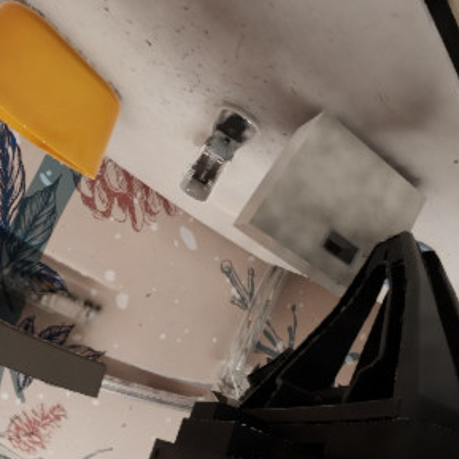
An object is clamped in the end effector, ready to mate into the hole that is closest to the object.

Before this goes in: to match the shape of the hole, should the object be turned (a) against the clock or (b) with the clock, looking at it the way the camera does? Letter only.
b

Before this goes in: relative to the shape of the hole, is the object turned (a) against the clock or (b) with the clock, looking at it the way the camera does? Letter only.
a

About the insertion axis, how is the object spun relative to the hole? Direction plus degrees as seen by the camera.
CCW 6°

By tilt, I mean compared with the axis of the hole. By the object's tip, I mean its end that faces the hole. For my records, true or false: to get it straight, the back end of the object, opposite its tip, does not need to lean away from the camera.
True

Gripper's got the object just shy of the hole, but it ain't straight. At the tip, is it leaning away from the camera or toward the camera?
Toward

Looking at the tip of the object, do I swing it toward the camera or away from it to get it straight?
Away

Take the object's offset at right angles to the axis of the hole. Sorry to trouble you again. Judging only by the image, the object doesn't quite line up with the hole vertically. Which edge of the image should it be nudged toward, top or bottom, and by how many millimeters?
Top, 3.1 mm

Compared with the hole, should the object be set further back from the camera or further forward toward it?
Further forward

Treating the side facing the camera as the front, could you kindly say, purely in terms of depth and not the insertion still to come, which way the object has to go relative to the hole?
Toward the front

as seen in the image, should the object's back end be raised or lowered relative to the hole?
it should be lowered.

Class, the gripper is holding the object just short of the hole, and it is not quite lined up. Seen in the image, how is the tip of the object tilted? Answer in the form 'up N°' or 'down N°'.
down 6°

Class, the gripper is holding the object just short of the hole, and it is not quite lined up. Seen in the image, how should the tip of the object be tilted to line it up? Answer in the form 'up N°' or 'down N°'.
up 6°
